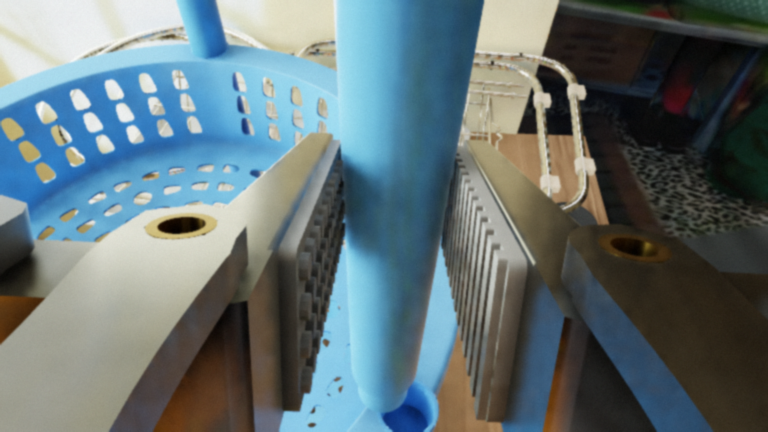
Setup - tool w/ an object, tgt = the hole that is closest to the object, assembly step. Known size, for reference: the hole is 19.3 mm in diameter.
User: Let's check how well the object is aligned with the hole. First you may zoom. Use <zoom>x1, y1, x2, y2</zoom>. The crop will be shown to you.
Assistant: <zoom>270, 232, 470, 432</zoom>
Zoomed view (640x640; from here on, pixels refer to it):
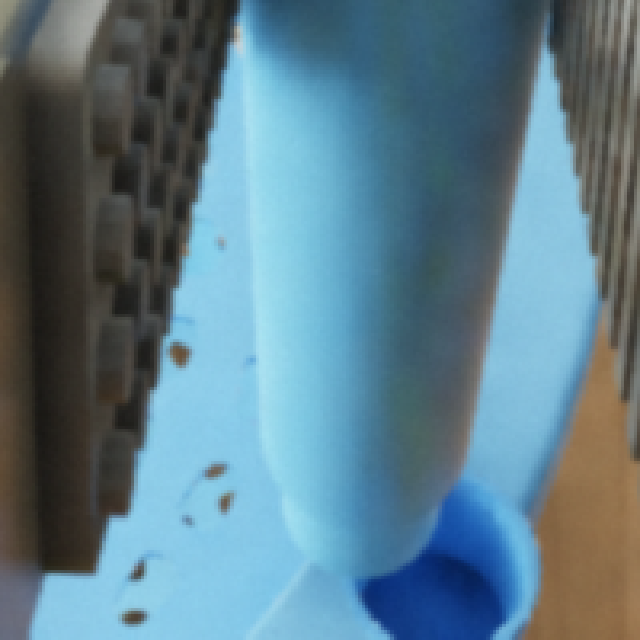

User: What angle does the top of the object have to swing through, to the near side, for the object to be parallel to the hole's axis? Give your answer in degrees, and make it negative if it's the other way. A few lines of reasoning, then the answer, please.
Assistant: If it were straight, the object would be seen about 19° from end-on
It's seen about 22° from end-on
Its top leans 22 - 19 = 3° to the far side, so its bottom points to the near side
So: +3

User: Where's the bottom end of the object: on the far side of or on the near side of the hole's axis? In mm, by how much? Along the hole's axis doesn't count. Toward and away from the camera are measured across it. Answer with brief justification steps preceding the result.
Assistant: Bottom at [361, 502], hole at [440, 562]
Gap along the axis ≈ 9.4 mm
Pushed straight in, it lands at [360, 530]
Its miss has a component of 22.5 px to the far side
Scale that way ≈ 8.87 px/mm
Offset = 22.5 / 8.87 = 2.5 mm
So: 2.5 mm to the far side

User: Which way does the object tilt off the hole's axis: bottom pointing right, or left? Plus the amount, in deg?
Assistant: 0°
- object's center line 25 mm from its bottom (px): [367, 401]
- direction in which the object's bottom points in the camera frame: [-0.03, 0.65, 0.76]
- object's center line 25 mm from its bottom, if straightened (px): [364, 413]
